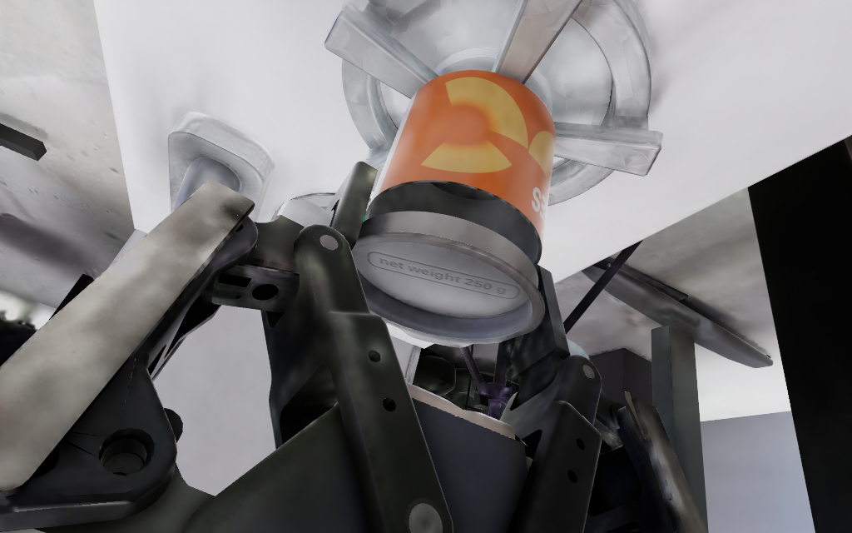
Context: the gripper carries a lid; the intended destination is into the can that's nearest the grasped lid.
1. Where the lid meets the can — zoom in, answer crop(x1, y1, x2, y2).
crop(310, 40, 680, 410)
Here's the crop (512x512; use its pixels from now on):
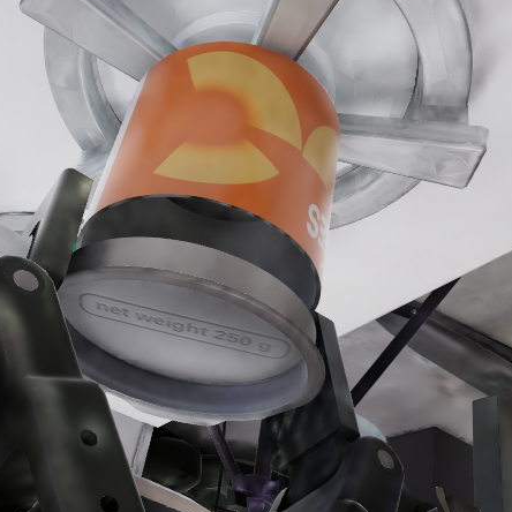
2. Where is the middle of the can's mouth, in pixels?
(194, 279)
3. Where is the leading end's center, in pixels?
(180, 321)
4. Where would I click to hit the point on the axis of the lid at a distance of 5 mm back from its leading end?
(175, 340)
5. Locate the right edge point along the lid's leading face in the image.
(310, 354)
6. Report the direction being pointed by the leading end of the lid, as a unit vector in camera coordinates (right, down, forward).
[0.23, -0.84, 0.49]
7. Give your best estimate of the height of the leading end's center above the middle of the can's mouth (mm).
20.8
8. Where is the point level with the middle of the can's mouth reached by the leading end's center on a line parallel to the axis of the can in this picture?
(198, 250)
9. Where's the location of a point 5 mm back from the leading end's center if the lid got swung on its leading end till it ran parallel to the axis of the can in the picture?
(175, 340)
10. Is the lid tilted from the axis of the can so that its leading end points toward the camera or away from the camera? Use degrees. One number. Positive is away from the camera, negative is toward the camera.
-1
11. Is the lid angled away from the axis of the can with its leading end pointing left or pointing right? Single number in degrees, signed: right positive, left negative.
0
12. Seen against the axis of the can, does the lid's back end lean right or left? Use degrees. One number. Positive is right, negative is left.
0
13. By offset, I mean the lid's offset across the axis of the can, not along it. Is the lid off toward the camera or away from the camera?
toward the camera
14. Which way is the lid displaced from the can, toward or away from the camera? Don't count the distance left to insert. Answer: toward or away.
toward
